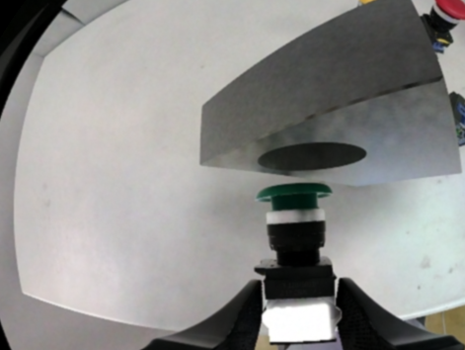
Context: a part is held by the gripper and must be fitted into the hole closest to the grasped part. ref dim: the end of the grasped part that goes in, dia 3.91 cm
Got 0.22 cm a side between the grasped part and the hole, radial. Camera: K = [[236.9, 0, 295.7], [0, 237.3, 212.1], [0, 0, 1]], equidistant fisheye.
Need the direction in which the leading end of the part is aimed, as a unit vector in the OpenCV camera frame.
[-0.06, -1.00, 0.03]

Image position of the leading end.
x=294, y=186

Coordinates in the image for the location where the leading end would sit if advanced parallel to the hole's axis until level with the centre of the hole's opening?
x=293, y=172

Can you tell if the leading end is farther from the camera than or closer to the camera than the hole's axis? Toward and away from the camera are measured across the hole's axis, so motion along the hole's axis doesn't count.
Farther

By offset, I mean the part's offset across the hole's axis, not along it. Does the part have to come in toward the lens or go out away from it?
in

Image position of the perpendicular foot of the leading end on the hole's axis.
x=313, y=176

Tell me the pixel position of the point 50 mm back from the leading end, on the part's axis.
x=299, y=285

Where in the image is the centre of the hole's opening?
x=312, y=159
